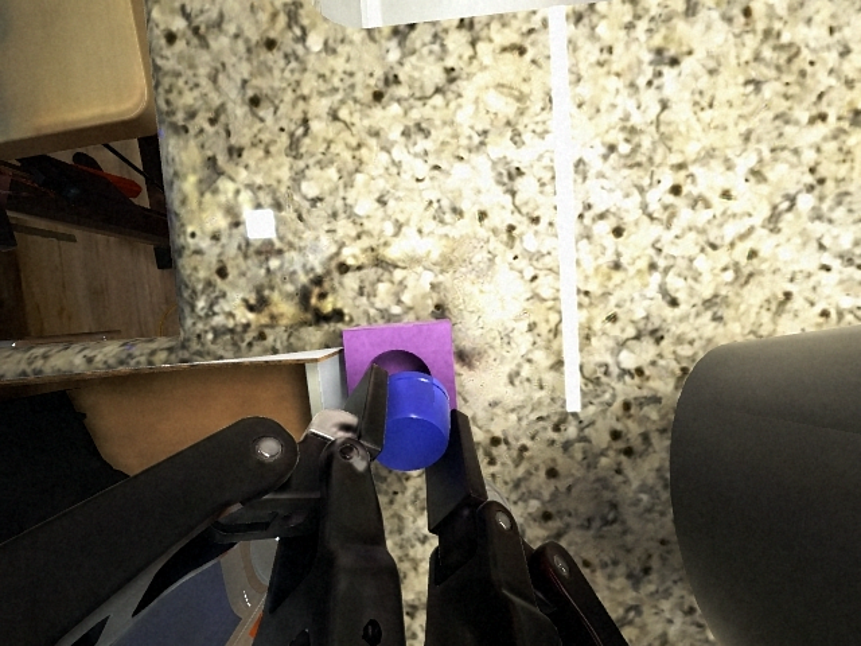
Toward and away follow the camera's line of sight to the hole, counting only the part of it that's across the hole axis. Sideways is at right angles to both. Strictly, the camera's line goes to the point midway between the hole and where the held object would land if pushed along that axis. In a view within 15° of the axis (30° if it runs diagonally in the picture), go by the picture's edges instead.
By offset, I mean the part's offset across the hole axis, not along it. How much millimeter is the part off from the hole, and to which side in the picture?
7.8 mm to the right

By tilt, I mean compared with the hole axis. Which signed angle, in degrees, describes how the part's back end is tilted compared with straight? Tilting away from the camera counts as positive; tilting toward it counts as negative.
+18°

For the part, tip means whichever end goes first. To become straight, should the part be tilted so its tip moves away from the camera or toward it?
It should be tilted so its tip moves away from the camera.

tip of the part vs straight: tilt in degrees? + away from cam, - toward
-18°

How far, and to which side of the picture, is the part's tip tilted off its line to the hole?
13° to the left

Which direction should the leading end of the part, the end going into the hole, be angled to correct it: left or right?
right

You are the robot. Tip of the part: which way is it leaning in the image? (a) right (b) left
b
